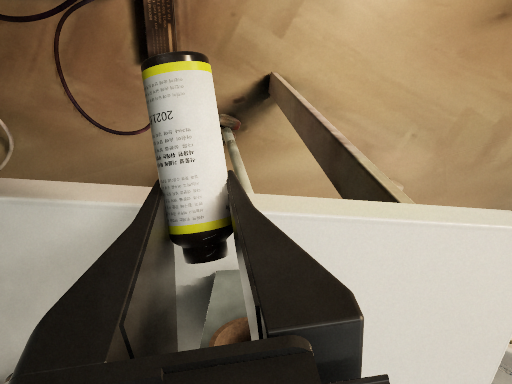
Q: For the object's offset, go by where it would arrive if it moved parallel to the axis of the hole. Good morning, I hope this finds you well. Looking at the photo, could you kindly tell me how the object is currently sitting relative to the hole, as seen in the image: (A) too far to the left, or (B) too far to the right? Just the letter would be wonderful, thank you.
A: A
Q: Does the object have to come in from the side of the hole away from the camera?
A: Yes
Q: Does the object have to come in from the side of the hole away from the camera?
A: Yes
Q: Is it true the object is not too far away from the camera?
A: No
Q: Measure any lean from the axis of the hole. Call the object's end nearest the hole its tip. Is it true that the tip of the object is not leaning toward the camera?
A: No
